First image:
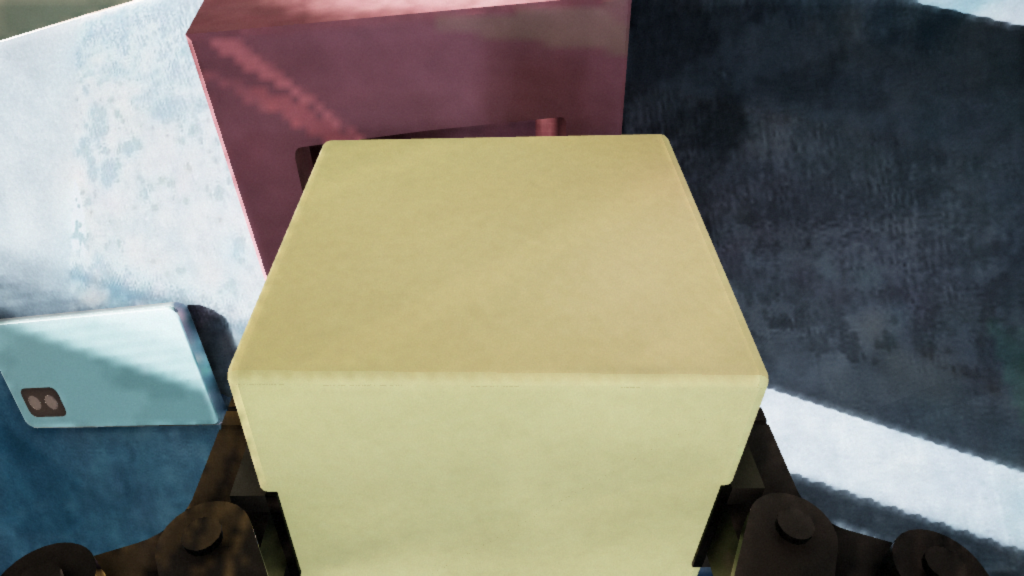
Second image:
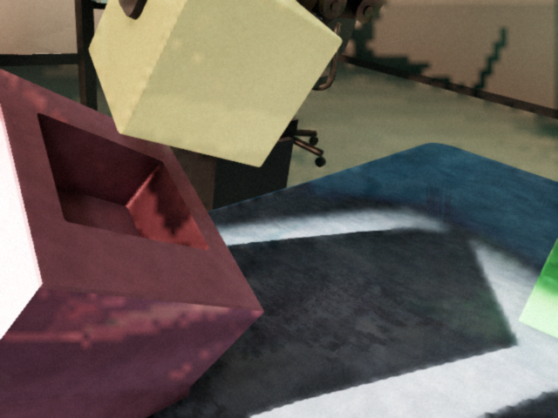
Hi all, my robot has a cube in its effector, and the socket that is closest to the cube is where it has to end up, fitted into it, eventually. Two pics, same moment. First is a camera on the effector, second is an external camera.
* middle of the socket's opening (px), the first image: [442, 247]
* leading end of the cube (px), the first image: [492, 273]
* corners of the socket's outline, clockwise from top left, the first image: [284, 147], [566, 114], [562, 321], [339, 358]
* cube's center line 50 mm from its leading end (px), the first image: [497, 438]
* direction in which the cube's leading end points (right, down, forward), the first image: [-0.04, -0.62, 0.79]
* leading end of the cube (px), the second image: [173, 110]
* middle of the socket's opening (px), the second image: [124, 184]
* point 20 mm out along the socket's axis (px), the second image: [148, 152]
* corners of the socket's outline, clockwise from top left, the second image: [31, 109], [162, 160], [212, 254], [65, 221]
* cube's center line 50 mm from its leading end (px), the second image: [224, 15]
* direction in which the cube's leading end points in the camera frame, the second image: [-0.53, 0.74, 0.41]
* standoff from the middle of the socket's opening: 37.7 mm
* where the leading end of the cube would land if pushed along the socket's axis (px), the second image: [130, 168]
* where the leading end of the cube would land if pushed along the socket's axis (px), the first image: [467, 196]

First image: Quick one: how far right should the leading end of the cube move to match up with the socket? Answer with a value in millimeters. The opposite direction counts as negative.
-10.9

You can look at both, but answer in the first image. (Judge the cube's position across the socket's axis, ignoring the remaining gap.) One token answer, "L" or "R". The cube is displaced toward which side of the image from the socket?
R

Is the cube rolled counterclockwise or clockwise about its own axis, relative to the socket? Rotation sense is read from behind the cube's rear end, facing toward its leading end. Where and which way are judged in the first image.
clockwise

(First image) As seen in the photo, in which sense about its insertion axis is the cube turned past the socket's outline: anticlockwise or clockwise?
clockwise

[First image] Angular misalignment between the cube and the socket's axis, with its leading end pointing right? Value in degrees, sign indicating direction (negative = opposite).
9

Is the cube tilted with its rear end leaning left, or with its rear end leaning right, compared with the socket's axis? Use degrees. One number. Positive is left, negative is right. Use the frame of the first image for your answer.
9

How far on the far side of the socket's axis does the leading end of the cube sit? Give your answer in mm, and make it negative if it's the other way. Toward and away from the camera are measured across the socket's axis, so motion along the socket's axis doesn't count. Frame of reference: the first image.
-14.7
